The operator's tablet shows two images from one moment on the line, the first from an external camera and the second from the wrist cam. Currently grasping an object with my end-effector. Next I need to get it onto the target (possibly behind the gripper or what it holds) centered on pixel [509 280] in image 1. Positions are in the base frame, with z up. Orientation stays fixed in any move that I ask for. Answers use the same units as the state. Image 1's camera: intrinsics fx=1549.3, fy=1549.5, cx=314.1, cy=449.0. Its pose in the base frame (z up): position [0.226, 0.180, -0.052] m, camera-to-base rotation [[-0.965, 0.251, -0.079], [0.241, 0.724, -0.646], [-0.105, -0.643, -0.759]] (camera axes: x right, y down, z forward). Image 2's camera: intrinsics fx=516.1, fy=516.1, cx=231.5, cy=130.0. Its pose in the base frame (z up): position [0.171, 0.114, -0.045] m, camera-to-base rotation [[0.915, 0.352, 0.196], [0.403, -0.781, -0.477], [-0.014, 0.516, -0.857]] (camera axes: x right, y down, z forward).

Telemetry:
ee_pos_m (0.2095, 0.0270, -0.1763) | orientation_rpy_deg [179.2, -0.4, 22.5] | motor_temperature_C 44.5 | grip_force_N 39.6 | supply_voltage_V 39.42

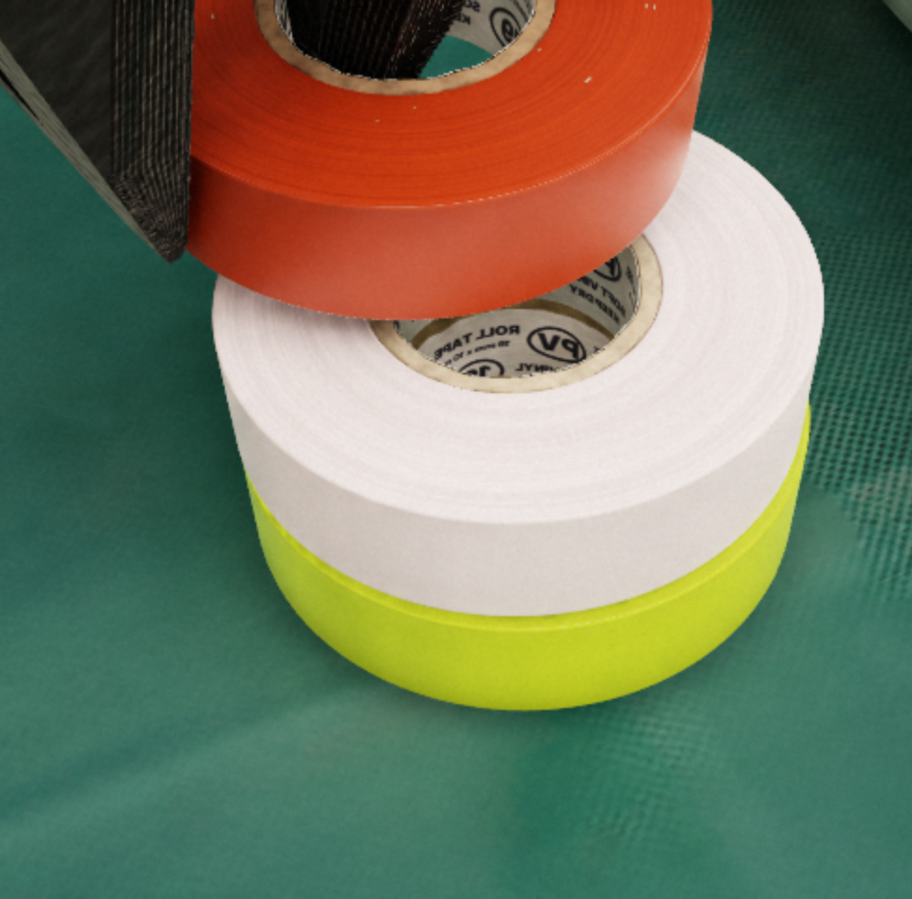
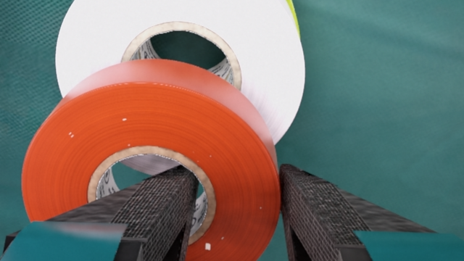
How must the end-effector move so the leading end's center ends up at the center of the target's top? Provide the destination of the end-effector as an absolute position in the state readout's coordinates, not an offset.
(0.2047, 0.0559, -0.1832)
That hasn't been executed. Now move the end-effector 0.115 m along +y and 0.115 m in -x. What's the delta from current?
(-0.1150, 0.1150, 0.0000)
